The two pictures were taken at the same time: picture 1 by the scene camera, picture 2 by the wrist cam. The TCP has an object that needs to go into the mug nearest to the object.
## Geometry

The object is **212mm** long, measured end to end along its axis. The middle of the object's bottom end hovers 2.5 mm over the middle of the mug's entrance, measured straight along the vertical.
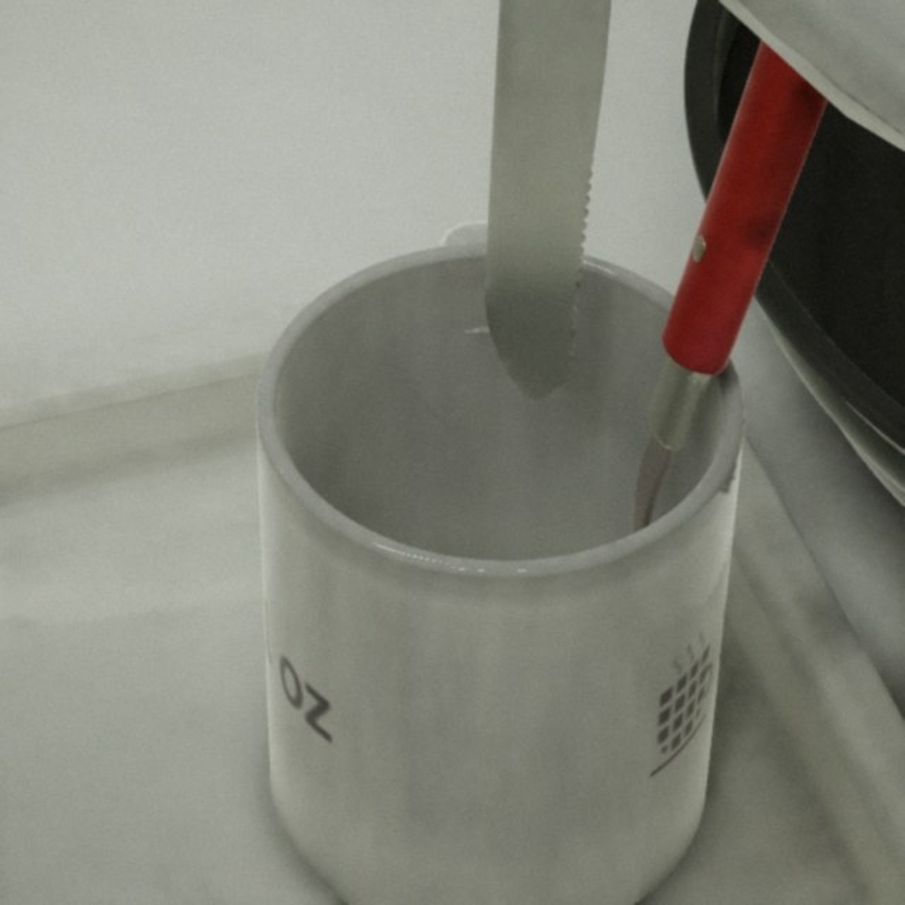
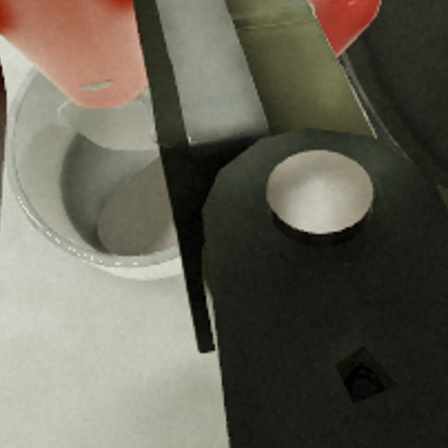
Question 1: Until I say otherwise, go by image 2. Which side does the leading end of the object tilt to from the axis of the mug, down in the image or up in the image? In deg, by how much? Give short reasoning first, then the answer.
Leading end at (143, 148)
50 mm back along its center line: (131, 128)
If it were straight, that would be at (131, 109)
The difference has a component of 18.6 px down in the image
At about 3.79 px/mm, that's 18.6 / 3.79 = 4.9 mm
Its tail end leans asin(4.9 / 50) = 6° that way, so its leading end points up in the image
So: Up, 6°

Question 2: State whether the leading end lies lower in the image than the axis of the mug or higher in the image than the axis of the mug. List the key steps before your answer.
Leading end at (143, 148), mug at (128, 137)
Gap along the axis ≈ 2.5 mm
Pushed straight in, it lands at (144, 150)
Its miss has a component of 13.0 px down in the image
Scale that way ≈ 3.06 px/mm
Offset = 13.0 / 3.06 = 4.2 mm
So: Lower

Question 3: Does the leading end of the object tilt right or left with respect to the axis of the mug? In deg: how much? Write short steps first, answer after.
Leading end at (143, 148)
50 mm back along its center line: (131, 128)
If it were straight, that would be at (131, 109)
The difference has a component of 0.5 px right
At about 3.89 px/mm, that's 0.5 / 3.89 = 0.1 mm
Its tail end leans asin(0.1 / 50) = 0° that way
So: 0°

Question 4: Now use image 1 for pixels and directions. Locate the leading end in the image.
(537, 399)

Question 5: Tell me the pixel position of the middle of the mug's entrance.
(500, 397)

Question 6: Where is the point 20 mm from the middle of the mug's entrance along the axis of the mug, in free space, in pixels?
(503, 307)

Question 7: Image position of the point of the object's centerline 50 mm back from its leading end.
(555, 183)

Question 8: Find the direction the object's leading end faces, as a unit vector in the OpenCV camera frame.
[-0.04, 0.65, 0.76]

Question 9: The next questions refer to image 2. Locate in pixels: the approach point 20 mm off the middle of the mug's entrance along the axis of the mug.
(122, 123)

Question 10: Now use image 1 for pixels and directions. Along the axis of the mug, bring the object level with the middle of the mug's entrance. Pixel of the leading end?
(536, 410)
